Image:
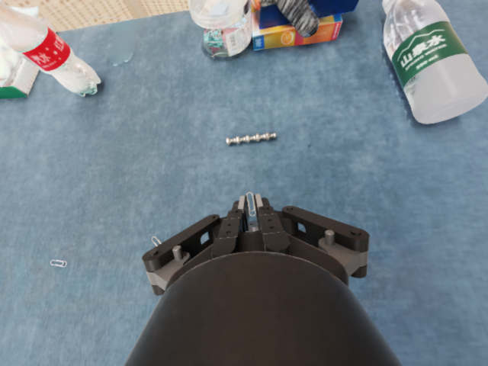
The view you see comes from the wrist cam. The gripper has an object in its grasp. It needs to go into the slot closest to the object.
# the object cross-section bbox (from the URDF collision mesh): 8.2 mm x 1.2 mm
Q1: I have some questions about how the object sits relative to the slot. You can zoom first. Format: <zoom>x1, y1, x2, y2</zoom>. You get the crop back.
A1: <zoom>200, 160, 300, 260</zoom>
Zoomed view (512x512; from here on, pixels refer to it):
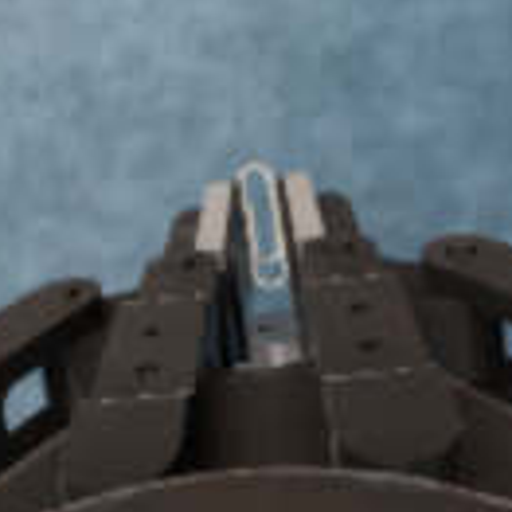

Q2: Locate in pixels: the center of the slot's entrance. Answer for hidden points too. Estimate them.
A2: (278, 326)

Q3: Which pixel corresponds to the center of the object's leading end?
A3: (272, 287)

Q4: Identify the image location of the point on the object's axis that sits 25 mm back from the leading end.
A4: (258, 179)

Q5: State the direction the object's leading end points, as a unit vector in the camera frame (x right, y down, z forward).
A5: [0.13, 0.95, 0.28]

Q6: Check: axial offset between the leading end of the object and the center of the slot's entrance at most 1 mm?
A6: No

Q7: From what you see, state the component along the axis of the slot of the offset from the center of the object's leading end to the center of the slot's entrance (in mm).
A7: 8 mm

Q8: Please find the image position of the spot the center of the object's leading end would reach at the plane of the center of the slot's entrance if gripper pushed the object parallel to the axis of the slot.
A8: (278, 322)

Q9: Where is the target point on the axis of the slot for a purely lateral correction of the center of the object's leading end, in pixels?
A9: (272, 291)

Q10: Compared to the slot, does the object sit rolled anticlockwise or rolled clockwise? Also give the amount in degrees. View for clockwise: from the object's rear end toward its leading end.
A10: Can't tell exactly from this view: probably between 43.0 degrees clockwise and 5.0 degrees anticlockwise. A closer look or another angle would help.

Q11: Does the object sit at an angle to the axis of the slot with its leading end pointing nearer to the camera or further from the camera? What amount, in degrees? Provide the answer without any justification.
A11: Further, 6.4 degrees

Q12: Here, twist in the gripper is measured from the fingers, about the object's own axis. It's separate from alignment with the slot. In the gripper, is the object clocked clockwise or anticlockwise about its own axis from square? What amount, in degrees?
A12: Can't tell exactly from this view: somewhere between 32.0 degrees clockwise and 16.0 degrees anticlockwise. I'd look again from closer, or from another side.
